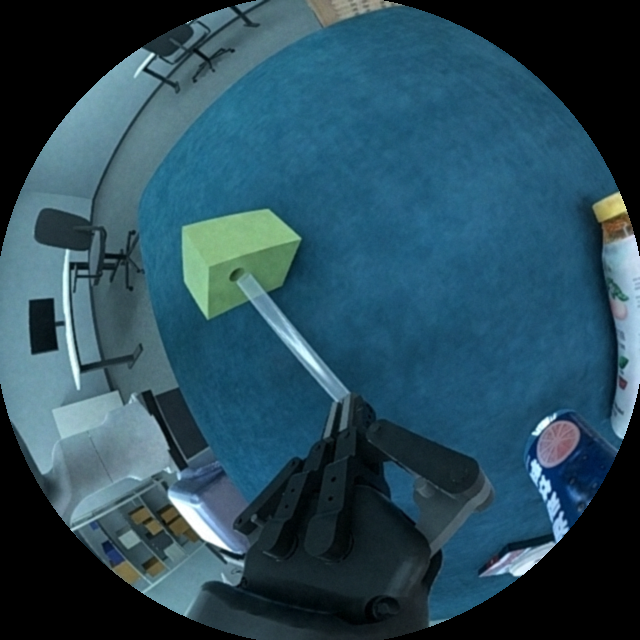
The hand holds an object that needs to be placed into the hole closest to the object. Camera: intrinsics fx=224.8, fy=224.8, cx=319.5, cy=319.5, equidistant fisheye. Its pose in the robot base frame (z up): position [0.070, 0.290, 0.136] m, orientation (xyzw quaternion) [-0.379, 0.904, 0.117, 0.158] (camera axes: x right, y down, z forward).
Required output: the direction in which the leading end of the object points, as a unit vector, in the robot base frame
[0.97, -0.12, 0.20]
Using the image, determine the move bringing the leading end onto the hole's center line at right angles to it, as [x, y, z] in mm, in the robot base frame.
[0.0, 0.1, 3.9]
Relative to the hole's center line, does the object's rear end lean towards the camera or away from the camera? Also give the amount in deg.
14° away
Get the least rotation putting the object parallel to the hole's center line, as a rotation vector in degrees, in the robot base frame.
[0, 12, 7]
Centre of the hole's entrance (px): (236, 274)
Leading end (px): (243, 278)
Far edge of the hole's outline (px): (240, 278)
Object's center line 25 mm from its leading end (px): (266, 306)
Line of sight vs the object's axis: 71°
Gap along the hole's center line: 3.1 mm
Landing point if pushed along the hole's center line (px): (241, 274)
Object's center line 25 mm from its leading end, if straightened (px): (265, 304)
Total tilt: 14°
